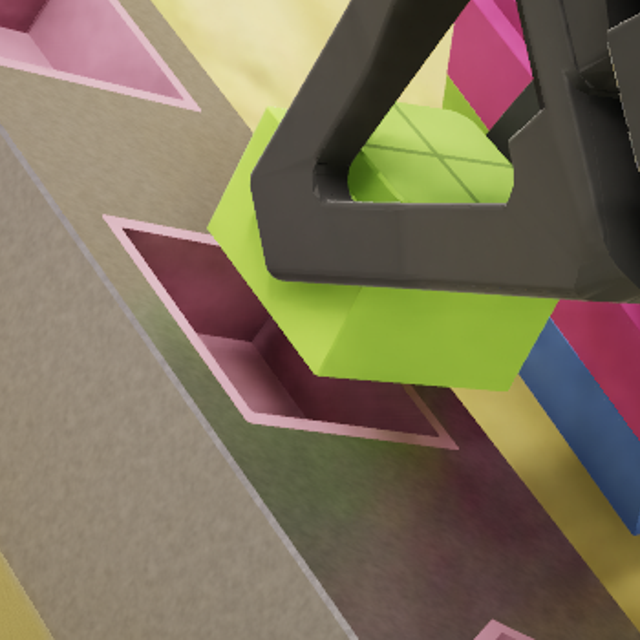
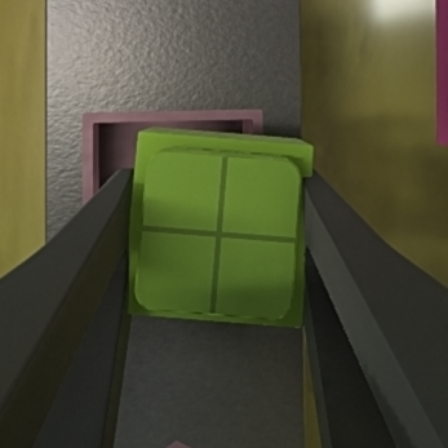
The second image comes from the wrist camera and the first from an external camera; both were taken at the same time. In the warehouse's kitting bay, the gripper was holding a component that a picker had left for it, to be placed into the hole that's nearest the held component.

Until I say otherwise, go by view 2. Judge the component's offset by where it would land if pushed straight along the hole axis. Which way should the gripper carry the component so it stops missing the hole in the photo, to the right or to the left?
It should carry it to the left.
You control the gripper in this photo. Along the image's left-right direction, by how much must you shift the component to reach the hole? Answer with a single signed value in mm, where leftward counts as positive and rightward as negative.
+9.1 mm
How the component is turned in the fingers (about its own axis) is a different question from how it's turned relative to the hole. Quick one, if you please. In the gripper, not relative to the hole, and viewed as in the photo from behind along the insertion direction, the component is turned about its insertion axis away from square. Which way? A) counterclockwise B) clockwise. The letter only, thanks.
B
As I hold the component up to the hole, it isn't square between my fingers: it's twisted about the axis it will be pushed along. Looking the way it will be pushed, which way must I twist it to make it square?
Counterclockwise
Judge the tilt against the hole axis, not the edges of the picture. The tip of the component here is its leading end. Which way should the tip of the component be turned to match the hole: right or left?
Left
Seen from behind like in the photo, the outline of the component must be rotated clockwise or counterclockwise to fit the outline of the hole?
counterclockwise
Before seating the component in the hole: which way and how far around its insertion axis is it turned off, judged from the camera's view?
clockwise 5°
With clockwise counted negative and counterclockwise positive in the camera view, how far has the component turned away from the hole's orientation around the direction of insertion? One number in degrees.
-5°
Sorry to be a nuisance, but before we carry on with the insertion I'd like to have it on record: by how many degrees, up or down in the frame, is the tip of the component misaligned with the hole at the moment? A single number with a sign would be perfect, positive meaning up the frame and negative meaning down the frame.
-4°
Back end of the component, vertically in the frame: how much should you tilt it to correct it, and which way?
4°, down
